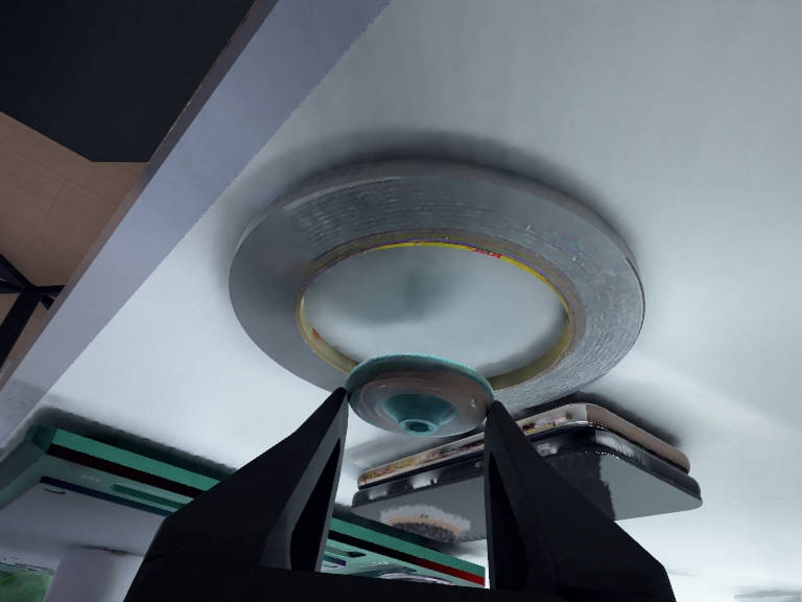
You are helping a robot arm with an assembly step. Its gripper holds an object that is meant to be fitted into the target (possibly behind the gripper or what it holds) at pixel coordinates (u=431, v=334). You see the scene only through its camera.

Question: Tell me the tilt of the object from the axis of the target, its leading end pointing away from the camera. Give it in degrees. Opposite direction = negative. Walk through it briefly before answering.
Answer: If it were straight, the object would be seen about 62° from end-on
It's seen about 63° from end-on
Its back end leans 63 - 62 = 1° away from the camera, so its leading end points toward the camera
Answer: -1

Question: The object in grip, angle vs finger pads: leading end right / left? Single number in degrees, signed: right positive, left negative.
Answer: 1

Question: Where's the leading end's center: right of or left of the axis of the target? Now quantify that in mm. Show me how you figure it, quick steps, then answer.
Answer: Leading end at (419, 384), target at (431, 334)
Gap along the axis ≈ 12.7 mm
Pushed straight in, it lands at (422, 348)
Its miss has a component of 8.0 px left
Scale that way ≈ 3.3 px/mm
Offset = 8.0 / 3.3 = 2.4 mm
Answer: Left, 2.4 mm

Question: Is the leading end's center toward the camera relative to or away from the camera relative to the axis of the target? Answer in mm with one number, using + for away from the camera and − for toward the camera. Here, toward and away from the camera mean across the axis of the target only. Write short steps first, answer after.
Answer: Leading end at (419, 384), target at (431, 334)
Gap along the axis ≈ 12.7 mm
Pushed straight in, it lands at (422, 348)
Its miss has a component of 14.8 px away from the camera
Scale that way ≈ 1.75 px/mm
Offset = 14.8 / 1.75 = 8.5 mm
Answer: 8.5
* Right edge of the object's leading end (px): (489, 391)
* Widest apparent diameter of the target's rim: 271 px
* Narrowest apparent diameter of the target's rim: 148 px
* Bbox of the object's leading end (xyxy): [350, 348, 489, 414]
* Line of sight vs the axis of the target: 57 degrees
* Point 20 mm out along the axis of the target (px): (427, 395)
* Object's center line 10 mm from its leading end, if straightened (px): (416, 416)
